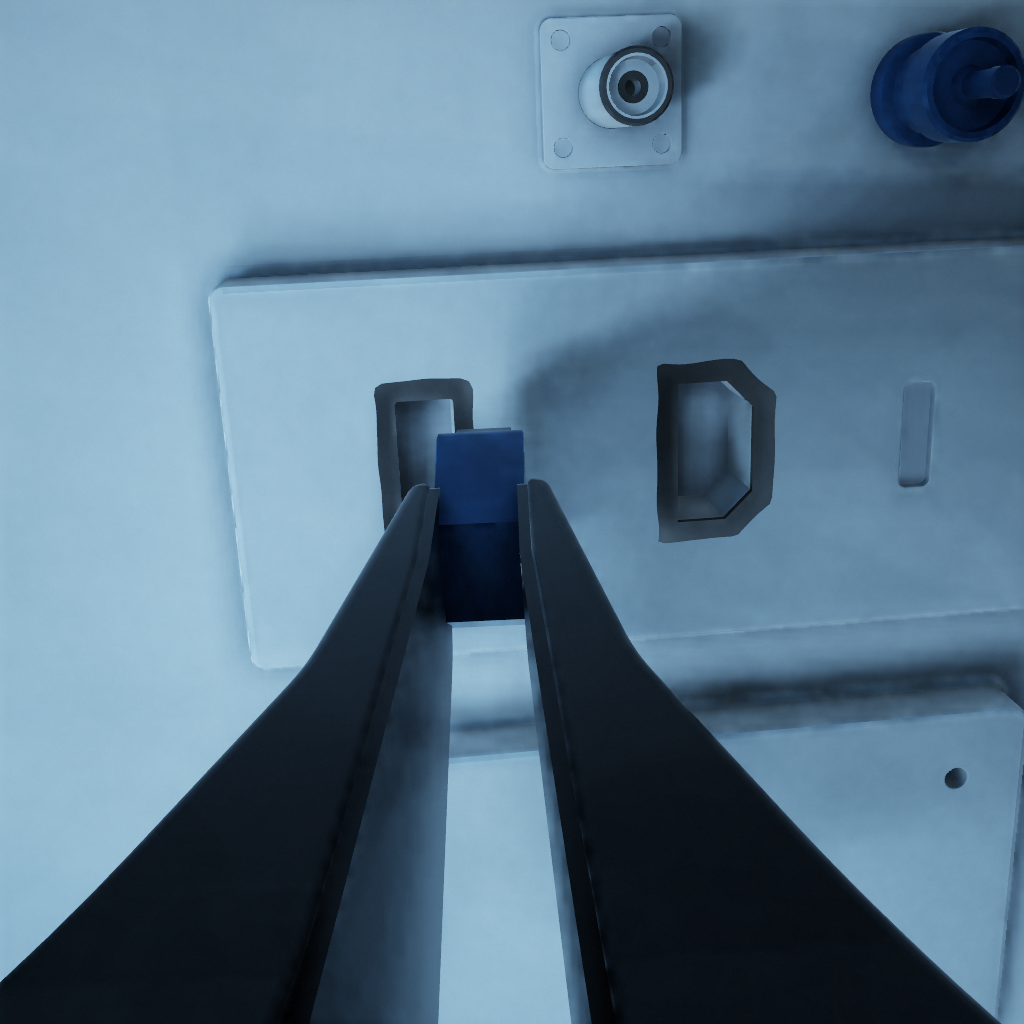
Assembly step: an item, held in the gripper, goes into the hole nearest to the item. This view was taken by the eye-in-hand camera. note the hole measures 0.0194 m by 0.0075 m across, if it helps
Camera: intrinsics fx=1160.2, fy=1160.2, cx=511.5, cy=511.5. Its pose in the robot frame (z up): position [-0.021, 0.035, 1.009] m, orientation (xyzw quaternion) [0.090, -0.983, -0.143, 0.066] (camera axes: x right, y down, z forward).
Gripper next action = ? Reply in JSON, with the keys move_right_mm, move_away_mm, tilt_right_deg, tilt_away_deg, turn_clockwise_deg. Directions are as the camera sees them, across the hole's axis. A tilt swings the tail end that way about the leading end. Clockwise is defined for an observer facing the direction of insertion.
{"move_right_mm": -6.3, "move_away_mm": -1.7, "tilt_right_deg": 5, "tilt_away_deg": 4, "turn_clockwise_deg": 0}
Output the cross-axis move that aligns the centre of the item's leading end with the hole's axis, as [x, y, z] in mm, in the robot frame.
[6.5, 0.8, 0.0]
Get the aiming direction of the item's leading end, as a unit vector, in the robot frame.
[-0.11, 0.03, -0.99]
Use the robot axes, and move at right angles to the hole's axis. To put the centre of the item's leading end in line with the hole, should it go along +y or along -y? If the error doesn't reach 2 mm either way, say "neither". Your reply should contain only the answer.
neither
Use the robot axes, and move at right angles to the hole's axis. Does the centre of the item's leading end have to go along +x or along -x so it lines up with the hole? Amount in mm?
+x, 6.5 mm
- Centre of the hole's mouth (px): (428, 475)
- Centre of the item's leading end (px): (487, 505)
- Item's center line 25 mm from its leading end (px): (482, 567)
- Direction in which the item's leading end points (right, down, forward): [0.00, -0.24, 0.97]
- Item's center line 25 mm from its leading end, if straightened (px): (509, 580)
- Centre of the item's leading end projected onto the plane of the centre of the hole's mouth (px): (479, 477)
